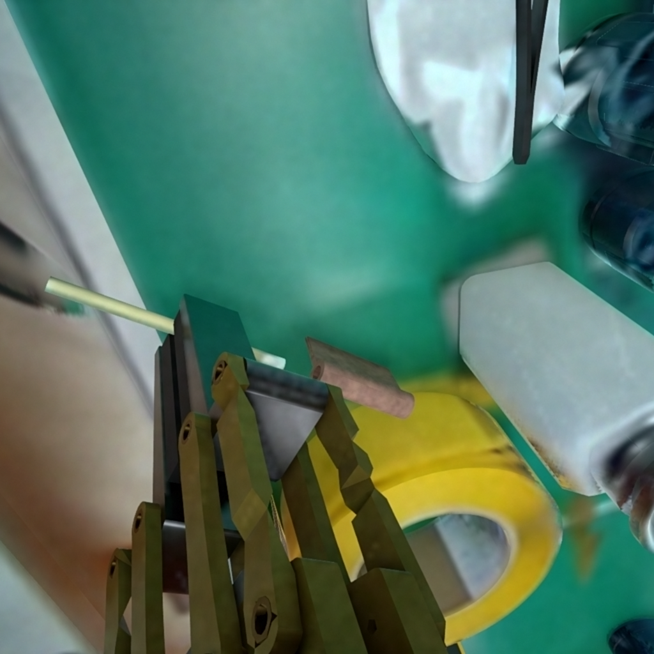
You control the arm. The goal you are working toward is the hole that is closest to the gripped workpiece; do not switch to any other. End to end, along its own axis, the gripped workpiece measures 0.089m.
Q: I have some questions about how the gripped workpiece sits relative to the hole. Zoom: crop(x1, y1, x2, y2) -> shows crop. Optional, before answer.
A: crop(250, 320, 350, 420)
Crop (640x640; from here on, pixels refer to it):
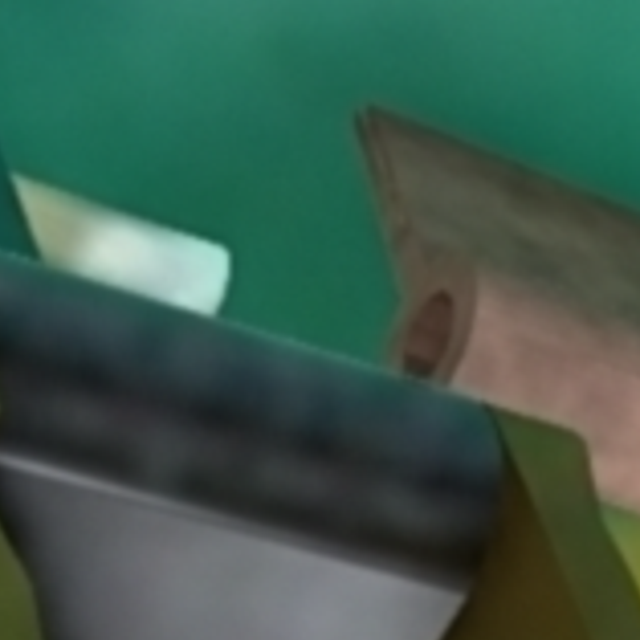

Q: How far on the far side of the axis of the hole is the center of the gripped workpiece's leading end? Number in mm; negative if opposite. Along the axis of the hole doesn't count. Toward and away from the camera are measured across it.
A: 3
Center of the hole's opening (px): (428, 336)
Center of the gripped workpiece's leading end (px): (208, 288)
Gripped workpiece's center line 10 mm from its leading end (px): (64, 238)
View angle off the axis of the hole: 65 degrees
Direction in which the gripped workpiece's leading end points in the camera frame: [0.85, 0.33, 0.41]
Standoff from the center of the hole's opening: 14 mm
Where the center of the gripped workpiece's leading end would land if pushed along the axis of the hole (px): (401, 360)
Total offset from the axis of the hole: 3 mm
